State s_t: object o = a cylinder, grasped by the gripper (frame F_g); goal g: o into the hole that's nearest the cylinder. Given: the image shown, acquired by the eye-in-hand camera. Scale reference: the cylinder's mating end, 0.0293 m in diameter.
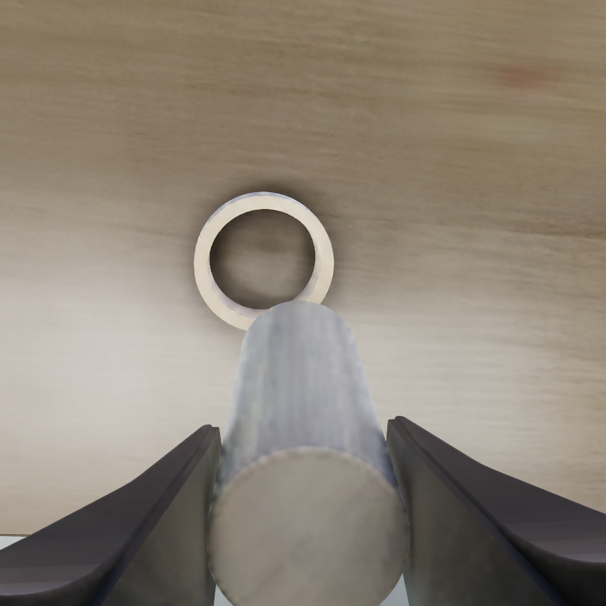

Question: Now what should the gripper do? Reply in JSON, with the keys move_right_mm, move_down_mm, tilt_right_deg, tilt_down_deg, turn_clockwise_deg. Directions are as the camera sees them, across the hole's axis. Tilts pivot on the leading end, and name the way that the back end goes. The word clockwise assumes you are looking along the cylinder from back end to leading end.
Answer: {"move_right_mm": -6.8, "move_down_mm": -17.7, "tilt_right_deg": 4, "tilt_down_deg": -2, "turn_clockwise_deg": 0}

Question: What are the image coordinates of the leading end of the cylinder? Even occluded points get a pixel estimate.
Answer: (299, 356)

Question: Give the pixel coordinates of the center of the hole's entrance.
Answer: (264, 264)

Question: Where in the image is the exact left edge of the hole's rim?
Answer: (207, 266)

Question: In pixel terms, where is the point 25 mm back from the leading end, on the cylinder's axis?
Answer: (301, 390)

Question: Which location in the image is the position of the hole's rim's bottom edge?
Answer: (265, 320)

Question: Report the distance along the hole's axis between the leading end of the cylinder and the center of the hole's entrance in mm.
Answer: Hard to tell when looking along the axis: probably 30 to 54 mm. A look from the side would settle it.

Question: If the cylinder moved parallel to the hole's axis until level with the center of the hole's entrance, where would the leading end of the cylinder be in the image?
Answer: (288, 324)

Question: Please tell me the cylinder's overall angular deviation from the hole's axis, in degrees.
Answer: 4°
